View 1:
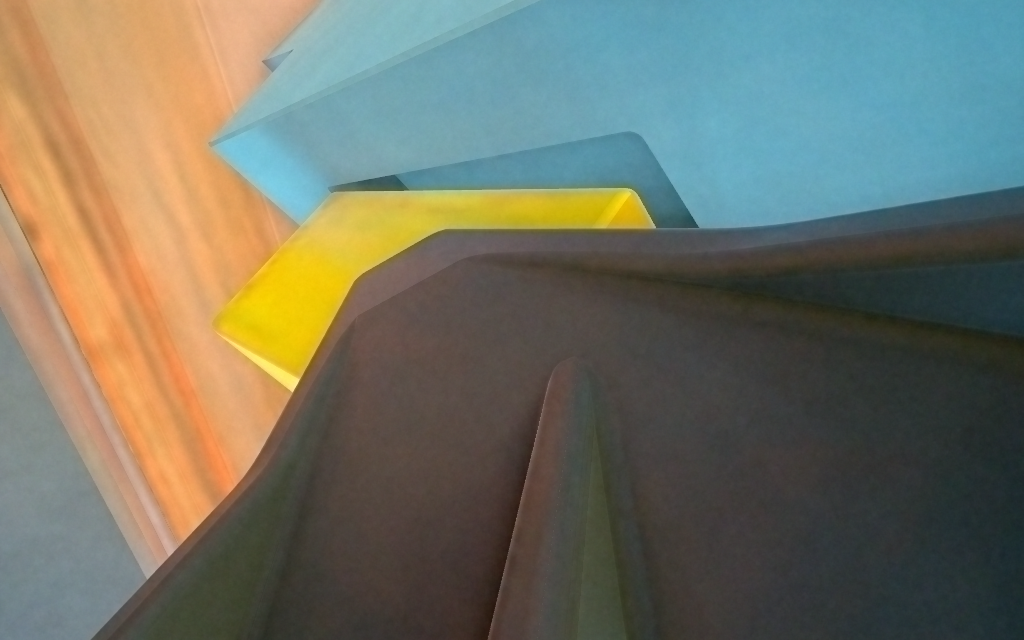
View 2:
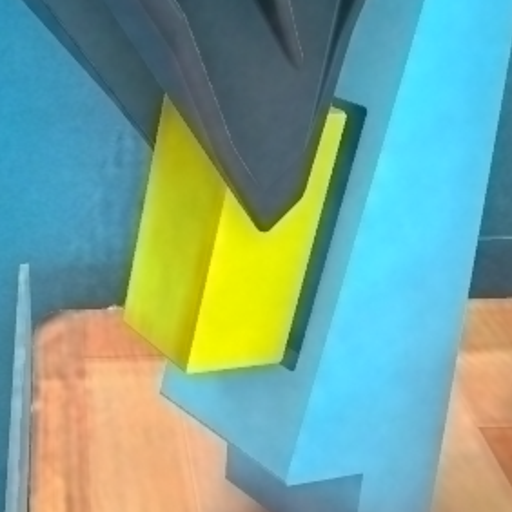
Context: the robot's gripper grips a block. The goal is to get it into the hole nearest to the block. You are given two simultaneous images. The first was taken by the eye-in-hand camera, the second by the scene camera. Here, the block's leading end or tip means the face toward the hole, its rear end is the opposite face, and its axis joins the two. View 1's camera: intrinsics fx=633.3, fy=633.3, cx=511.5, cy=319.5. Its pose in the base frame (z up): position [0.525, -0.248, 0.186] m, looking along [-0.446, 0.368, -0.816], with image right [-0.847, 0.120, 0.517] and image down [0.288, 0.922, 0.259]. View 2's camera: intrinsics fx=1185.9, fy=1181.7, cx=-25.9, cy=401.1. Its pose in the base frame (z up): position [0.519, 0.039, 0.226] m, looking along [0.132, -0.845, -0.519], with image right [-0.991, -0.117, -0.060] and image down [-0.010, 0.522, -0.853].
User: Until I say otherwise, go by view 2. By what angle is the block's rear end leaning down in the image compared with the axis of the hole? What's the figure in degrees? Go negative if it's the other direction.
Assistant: +2
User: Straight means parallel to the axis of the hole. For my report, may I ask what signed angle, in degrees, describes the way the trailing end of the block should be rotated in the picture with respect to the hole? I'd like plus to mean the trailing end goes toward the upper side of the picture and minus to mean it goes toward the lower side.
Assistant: +2°
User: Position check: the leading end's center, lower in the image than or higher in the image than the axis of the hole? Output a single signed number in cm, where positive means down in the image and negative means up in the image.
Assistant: -0.07
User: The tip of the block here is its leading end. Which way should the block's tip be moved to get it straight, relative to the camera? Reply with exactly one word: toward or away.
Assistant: away
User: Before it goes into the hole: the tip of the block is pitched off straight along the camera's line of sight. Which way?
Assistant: Toward the lens
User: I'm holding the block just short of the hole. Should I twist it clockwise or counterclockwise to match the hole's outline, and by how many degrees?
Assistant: Counterclockwise, 2 degrees.
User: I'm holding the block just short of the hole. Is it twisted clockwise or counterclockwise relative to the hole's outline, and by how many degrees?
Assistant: Clockwise, 2 degrees.
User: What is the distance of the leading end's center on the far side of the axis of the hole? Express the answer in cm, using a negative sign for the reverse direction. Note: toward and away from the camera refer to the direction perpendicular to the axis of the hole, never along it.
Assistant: -0.04
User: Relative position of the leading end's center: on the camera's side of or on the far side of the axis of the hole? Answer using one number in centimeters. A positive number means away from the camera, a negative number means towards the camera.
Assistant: -0.04
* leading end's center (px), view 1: (504, 266)
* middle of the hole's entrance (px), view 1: (509, 251)
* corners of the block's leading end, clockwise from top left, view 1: (333, 187), (636, 180), (744, 377), (442, 306)
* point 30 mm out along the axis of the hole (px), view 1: (385, 443)
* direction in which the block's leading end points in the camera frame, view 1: [0.56, -0.76, 0.33]
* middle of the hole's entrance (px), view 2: (282, 224)
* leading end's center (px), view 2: (275, 222)
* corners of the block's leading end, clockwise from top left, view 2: (267, 76), (350, 112), (283, 363), (213, 312)
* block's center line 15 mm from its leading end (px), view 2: (222, 225)
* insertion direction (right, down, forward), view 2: [0.87, -0.09, 0.48]
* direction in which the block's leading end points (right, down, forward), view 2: [0.90, -0.11, 0.41]
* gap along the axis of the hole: 0.26 cm
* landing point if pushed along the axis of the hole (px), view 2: (283, 221)
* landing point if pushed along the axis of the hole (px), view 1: (513, 251)
